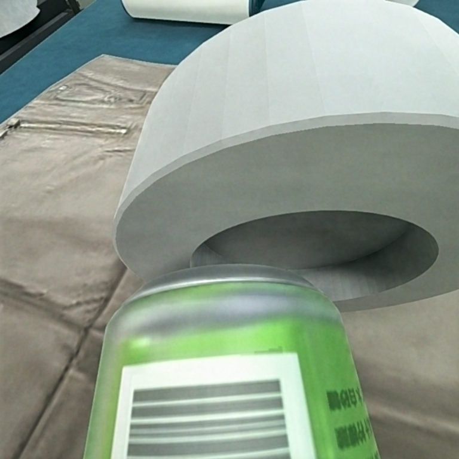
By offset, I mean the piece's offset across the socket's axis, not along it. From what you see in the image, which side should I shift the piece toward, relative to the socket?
The right
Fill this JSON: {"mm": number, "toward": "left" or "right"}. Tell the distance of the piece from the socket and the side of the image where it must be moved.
{"mm": 20.9, "toward": "right"}
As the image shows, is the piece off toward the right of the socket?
No
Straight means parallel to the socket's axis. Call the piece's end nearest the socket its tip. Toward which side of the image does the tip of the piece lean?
Left
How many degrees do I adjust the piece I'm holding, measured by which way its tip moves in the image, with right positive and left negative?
6°
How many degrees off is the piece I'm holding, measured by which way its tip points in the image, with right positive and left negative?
-6°
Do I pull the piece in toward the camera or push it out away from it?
Pull it in toward the camera, 4.6 mm.
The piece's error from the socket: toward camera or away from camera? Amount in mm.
Away from camera, 4.6 mm.
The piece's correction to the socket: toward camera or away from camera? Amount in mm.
Toward camera, 4.6 mm.
